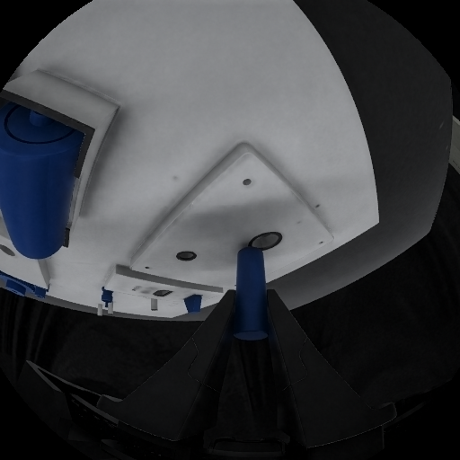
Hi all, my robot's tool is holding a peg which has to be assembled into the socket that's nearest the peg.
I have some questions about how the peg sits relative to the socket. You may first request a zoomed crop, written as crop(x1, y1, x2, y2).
crop(170, 200, 320, 350)
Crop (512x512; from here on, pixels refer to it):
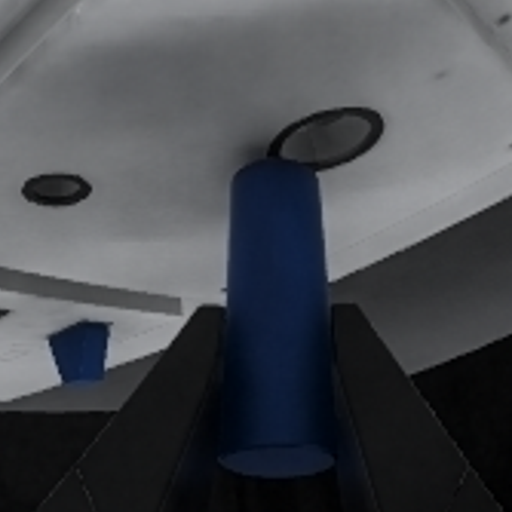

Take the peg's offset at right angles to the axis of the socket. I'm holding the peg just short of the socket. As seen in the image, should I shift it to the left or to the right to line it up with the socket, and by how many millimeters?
To the right, 11.0 mm

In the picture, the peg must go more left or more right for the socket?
More right

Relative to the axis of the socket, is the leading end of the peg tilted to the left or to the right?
Right

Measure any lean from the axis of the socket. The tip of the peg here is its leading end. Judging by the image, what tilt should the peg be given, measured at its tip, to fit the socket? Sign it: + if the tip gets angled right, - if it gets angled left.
-8.2°

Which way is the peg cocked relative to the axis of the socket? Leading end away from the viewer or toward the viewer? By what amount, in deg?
16.8 deg away

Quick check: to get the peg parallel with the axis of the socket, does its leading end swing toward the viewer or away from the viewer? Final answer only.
Toward

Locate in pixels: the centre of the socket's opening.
(326, 142)

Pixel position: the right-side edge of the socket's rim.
(372, 129)

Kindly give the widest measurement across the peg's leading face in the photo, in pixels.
89

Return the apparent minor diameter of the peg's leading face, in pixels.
59

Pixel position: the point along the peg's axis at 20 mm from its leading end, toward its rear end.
(276, 281)

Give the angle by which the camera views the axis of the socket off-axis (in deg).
62.3

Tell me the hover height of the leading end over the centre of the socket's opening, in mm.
5.1

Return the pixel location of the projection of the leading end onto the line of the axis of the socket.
(334, 166)

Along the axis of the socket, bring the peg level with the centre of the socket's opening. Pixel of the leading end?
(269, 161)
